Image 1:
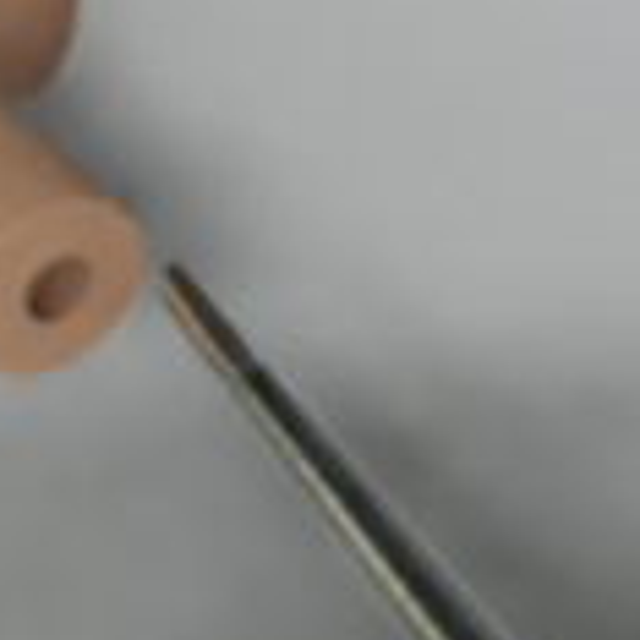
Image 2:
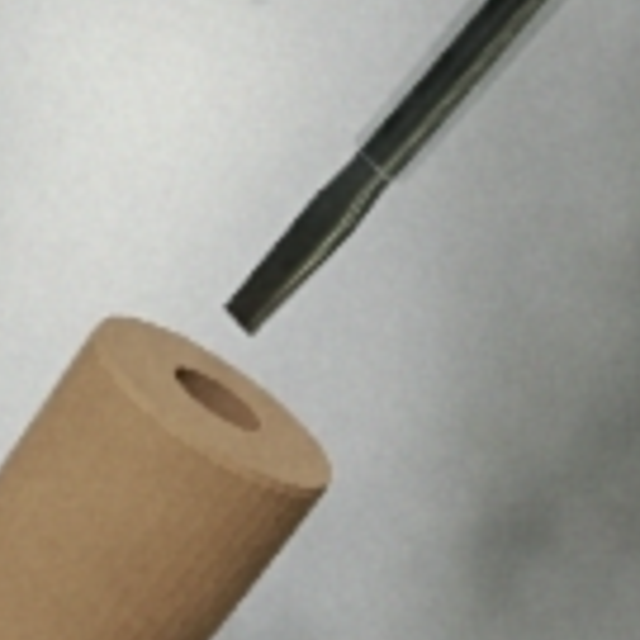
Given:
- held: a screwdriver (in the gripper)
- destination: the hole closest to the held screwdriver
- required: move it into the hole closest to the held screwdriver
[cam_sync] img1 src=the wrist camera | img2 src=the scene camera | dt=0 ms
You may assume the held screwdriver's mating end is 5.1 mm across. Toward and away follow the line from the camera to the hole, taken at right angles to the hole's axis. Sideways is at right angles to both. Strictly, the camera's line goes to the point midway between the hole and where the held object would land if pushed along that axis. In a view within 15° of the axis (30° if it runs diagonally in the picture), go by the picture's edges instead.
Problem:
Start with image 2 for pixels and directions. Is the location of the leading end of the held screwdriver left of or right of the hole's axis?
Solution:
Left
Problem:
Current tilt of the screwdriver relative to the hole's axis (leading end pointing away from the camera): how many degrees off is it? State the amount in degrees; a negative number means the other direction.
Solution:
2
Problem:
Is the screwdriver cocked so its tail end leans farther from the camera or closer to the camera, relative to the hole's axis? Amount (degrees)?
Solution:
Closer, 2°
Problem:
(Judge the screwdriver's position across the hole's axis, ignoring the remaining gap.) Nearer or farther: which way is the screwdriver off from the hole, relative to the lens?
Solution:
Farther
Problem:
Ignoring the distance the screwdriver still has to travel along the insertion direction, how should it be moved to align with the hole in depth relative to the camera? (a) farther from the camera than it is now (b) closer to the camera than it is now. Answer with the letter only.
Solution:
b
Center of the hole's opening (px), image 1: (58, 289)
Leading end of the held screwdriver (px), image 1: (164, 274)
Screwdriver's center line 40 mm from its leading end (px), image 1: (445, 623)
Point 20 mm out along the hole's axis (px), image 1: (200, 428)
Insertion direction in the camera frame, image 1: [-0.57, -0.45, 0.68]
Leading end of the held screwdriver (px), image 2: (237, 322)
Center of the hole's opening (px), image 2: (217, 398)
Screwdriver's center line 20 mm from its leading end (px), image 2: (444, 85)
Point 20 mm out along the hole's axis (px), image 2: (412, 113)
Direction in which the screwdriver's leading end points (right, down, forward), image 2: [-0.61, 0.75, 0.24]
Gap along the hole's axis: 2.5 mm
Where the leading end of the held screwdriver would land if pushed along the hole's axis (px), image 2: (216, 352)
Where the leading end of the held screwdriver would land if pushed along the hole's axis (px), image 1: (147, 259)
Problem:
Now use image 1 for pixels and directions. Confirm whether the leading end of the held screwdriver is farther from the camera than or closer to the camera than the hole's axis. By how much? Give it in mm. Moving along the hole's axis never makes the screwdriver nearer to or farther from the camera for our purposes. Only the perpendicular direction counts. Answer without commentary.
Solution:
Farther, 5.4 mm
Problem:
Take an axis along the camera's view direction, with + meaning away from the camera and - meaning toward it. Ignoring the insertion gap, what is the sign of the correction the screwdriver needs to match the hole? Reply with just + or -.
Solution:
-
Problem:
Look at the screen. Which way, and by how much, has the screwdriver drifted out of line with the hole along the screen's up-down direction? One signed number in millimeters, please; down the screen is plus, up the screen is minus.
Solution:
-6.8 mm
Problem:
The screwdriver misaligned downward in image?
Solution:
No
